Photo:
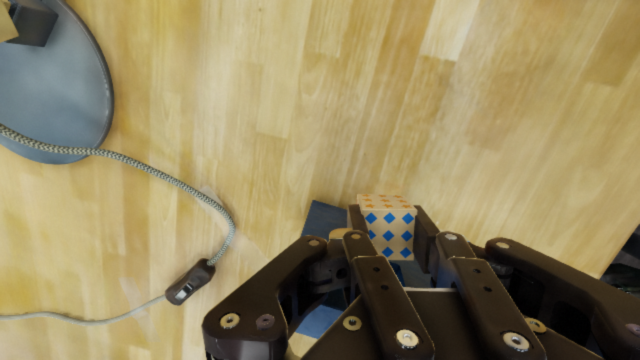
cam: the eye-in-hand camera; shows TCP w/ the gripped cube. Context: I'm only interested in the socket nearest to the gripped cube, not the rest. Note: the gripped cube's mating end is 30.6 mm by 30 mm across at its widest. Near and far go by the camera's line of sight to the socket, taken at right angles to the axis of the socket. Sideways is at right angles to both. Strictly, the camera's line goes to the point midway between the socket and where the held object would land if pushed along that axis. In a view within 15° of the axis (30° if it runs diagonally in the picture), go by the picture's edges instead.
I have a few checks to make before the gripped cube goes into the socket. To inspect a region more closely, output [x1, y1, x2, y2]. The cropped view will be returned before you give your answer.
[300, 190, 450, 340]
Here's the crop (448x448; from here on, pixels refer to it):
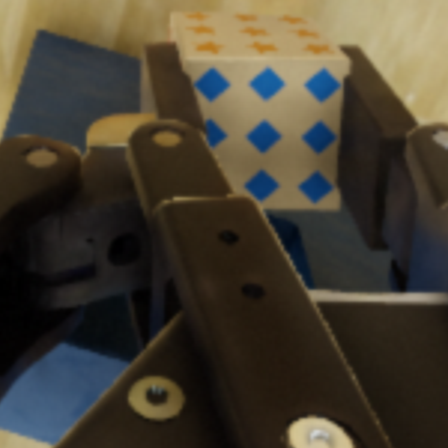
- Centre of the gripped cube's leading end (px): (244, 177)
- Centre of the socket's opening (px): (234, 248)
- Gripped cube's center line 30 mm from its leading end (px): (255, 35)
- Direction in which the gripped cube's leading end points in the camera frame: [-0.03, 0.98, 0.22]
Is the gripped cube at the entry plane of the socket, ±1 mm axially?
No
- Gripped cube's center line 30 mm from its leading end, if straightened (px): (297, 49)
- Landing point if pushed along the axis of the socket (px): (220, 233)
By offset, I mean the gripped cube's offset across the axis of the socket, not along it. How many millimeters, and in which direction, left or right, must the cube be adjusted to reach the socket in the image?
3.8 mm, right
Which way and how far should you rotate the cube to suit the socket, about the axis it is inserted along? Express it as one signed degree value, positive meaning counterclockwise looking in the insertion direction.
-4°
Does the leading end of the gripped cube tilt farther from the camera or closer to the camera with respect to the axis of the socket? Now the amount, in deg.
Closer, 3 degrees
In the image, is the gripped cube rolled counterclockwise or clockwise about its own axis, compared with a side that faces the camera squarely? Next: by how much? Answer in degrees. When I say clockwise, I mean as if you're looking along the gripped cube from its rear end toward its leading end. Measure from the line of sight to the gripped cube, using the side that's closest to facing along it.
Counterclockwise, 12 degrees
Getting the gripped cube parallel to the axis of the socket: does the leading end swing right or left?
Left
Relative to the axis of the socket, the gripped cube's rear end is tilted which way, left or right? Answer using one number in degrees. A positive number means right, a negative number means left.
-16
